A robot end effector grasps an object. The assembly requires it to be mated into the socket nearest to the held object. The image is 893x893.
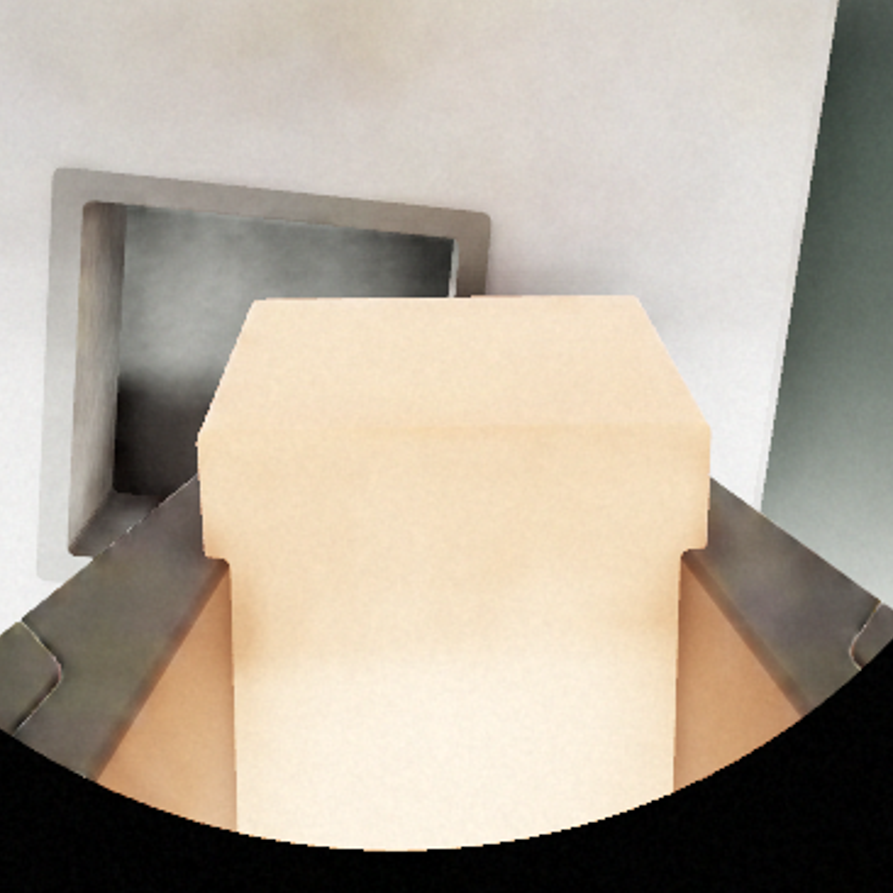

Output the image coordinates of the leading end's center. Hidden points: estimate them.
[449, 473]
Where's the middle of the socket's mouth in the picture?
[261, 399]
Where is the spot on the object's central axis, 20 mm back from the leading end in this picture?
[455, 566]
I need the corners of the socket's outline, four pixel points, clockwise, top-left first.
[82, 199], [461, 239], [426, 584], [66, 555]
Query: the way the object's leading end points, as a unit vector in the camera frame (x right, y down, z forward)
[-0.09, -0.31, 0.95]
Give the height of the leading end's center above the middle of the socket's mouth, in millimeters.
8
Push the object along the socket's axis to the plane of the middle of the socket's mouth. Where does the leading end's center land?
[448, 449]
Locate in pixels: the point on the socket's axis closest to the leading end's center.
[251, 421]
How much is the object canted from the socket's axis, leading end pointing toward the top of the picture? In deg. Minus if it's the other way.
5
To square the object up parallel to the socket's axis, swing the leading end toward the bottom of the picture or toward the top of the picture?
down
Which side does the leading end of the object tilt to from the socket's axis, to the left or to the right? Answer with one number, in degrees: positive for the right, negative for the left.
0
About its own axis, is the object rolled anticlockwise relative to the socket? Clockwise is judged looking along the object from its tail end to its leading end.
yes
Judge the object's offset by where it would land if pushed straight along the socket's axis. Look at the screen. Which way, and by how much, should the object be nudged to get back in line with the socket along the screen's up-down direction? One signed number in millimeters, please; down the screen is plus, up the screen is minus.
-6 mm
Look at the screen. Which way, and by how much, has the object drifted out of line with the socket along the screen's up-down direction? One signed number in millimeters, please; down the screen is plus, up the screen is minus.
+6 mm
